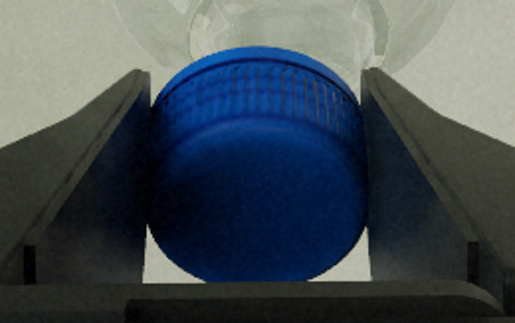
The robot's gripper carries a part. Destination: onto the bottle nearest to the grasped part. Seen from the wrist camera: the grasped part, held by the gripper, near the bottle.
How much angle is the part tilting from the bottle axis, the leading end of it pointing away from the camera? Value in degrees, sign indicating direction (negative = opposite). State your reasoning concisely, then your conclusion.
If it were straight, the part would be seen about 44° from end-on
It's seen about 39° from end-on
Its back end leans 44 - 39 = 5° closer to the camera, so its leading end points farther from the camera
Answer: 5
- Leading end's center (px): (255, 135)
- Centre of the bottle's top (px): (292, 113)
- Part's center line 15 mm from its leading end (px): (257, 206)
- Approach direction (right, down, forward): [-0.02, -0.57, 0.82]
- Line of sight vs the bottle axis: 43 degrees
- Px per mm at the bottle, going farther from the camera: 5.0
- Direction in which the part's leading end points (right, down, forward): [-0.03, -0.51, 0.86]
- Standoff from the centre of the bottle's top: 4.2 mm
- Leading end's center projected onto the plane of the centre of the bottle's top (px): (255, 115)
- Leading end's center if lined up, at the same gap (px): (293, 132)
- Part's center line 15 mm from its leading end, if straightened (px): (257, 212)
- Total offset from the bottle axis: 5.5 mm
